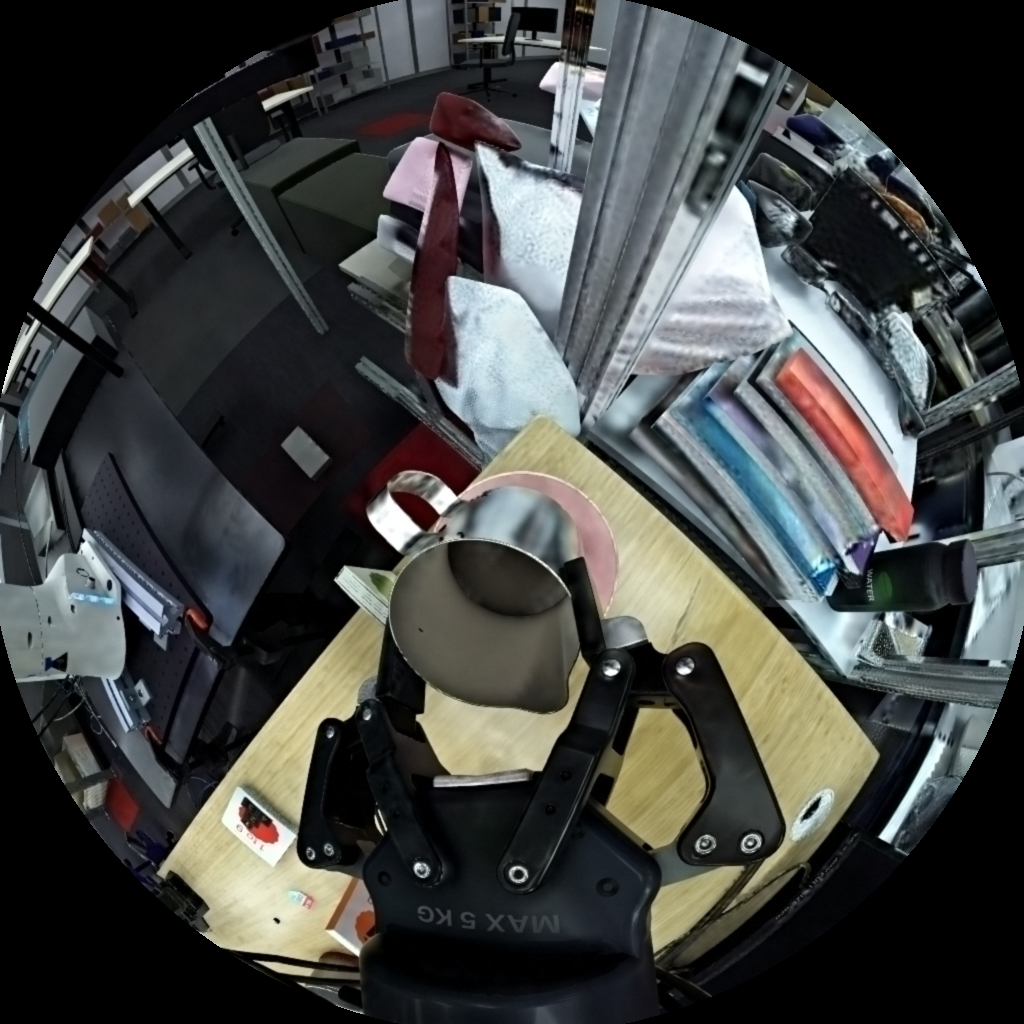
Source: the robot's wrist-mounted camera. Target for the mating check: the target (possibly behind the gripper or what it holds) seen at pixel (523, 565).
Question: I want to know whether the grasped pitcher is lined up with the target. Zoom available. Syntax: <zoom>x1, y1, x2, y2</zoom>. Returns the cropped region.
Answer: <zoom>310, 380, 720, 790</zoom>
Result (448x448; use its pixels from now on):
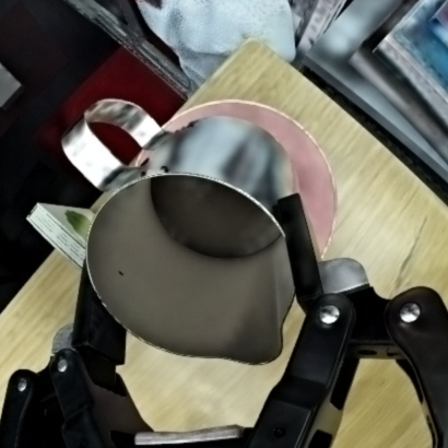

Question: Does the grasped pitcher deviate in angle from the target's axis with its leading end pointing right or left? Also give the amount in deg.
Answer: right, 9°

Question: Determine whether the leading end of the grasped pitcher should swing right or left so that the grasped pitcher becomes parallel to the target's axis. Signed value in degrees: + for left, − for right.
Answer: 9

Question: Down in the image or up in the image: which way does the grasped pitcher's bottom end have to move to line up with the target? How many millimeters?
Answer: down, 4.0 mm

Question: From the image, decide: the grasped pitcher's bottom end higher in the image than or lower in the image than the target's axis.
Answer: higher

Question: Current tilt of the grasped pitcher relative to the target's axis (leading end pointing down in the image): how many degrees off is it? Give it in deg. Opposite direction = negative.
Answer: -23

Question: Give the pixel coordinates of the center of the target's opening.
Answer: x=233, y=202

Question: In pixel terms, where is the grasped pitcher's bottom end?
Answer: x=222, y=191

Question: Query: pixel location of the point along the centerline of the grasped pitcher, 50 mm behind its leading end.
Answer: x=204, y=233

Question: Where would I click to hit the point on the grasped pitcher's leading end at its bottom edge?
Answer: x=226, y=259

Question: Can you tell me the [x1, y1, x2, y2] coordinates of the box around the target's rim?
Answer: [130, 102, 334, 305]

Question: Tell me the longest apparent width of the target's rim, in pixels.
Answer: 205 px

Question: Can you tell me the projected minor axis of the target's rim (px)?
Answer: 202 px

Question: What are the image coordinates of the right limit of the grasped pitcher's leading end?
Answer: x=299, y=195

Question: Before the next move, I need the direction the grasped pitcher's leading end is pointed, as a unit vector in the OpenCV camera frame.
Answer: [0.14, -0.21, 0.97]

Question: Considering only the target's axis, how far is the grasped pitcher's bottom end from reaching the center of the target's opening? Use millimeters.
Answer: Hard to tell when looking along the axis: about 9 to 33 mm. A side view would help.

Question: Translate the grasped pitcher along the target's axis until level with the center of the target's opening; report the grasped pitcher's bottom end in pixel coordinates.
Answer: x=220, y=195
